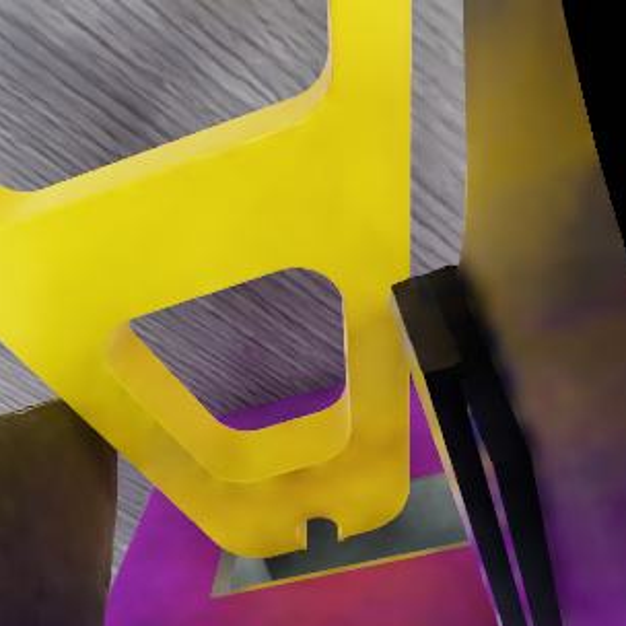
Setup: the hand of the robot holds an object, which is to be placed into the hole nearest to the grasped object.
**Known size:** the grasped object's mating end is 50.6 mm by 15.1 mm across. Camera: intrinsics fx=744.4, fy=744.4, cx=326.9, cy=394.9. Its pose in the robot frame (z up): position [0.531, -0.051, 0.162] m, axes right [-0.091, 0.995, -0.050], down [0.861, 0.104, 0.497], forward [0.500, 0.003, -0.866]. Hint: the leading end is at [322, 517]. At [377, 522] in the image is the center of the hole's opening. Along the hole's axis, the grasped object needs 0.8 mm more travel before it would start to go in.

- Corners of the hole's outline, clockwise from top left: [244, 520], [519, 458], [540, 525], [228, 590]
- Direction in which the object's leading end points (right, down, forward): [0.32, 0.79, 0.53]
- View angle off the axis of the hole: 52.1 degrees
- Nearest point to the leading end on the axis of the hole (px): [376, 519]
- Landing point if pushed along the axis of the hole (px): [324, 520]
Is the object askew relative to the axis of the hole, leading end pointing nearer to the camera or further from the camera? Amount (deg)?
Further, 4.4 degrees
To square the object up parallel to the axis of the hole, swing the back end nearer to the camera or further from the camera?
Further
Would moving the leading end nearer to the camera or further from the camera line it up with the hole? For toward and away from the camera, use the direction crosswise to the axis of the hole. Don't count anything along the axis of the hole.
Nearer
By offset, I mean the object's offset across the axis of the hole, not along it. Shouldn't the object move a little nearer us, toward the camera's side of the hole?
Yes
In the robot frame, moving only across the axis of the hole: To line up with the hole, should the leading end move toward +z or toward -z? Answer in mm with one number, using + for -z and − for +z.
-4.0
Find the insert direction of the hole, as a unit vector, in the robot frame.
[0.92, 0.39, 0.00]
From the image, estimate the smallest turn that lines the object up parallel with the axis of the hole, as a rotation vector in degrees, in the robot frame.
[2, -4, -1]
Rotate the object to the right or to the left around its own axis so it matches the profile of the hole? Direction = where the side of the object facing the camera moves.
Left
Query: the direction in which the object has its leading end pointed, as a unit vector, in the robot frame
[0.91, 0.40, -0.08]
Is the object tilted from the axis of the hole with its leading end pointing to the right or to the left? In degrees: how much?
Right, 1.8 degrees
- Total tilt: 4.7 degrees
